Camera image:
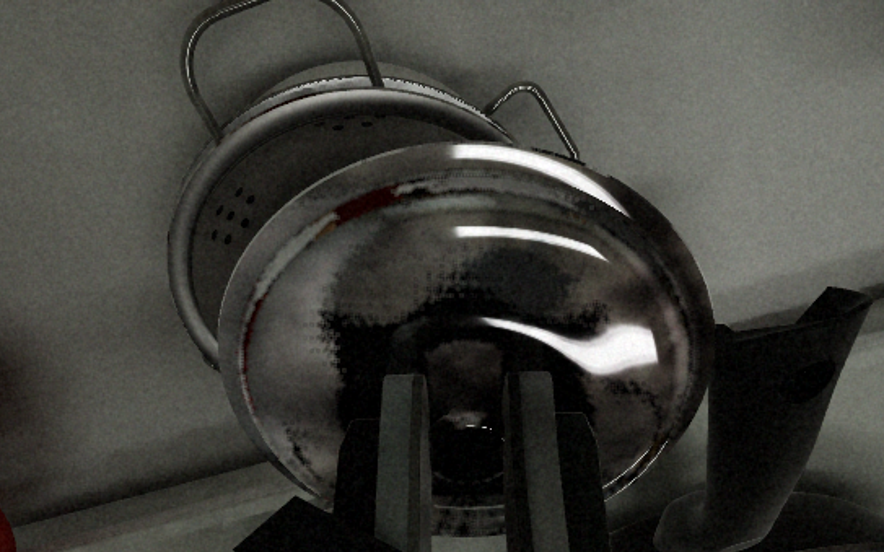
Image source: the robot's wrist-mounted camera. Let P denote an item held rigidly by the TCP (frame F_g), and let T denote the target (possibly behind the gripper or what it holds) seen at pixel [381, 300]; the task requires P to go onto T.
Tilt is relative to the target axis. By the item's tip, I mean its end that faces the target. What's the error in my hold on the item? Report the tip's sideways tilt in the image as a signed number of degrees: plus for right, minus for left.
8°
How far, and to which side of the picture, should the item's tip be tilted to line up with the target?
8° to the left
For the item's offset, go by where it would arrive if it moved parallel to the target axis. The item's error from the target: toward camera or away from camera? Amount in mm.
Toward camera, 3.8 mm.
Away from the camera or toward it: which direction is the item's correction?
Away from the camera.
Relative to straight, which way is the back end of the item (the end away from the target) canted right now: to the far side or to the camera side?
Camera side
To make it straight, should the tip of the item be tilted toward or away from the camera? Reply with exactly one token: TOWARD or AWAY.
TOWARD
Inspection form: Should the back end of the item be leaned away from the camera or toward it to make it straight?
The back end should be leaned 5° away from the camera.
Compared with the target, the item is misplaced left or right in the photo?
Right
